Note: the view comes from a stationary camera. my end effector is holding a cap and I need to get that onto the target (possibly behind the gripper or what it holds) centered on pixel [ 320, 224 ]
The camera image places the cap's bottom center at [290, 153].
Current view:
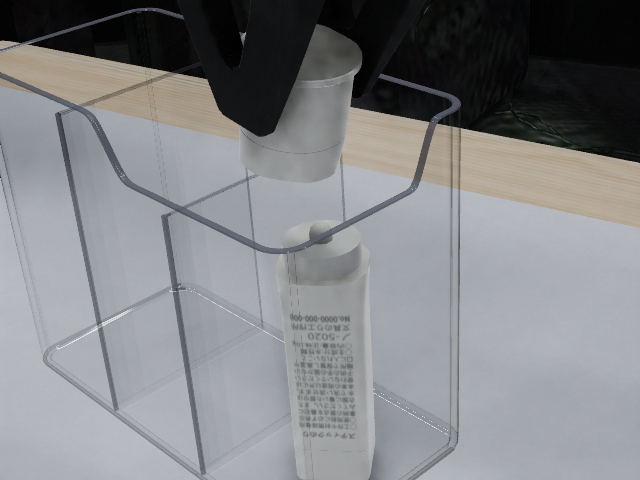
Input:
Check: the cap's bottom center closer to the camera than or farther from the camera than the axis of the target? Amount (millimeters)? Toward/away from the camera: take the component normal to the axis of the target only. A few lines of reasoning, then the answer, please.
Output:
Bottom at [290, 153], target at [320, 224]
Gap along the axis ≈ 19.6 mm
Pushed straight on, it lands at [296, 229]
Its miss has a component of 3.4 px closer to the camera
Scale that way ≈ 2.0 px/mm
Offset = 3.4 / 2.0 = 1.7 mm
Answer: 1.7 mm closer

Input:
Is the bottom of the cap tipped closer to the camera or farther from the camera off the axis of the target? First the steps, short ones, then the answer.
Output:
If it were straight, the cap would be seen about 66° from end-on
It's seen about 57° from end-on
Its back end leans 66 - 57 = 9° closer to the camera, so its bottom points farther from the camera
Answer: farther

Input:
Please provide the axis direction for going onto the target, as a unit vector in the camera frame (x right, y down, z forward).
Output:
[0.06, 0.87, 0.48]

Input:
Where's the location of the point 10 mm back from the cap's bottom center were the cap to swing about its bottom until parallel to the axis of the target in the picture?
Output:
[287, 112]
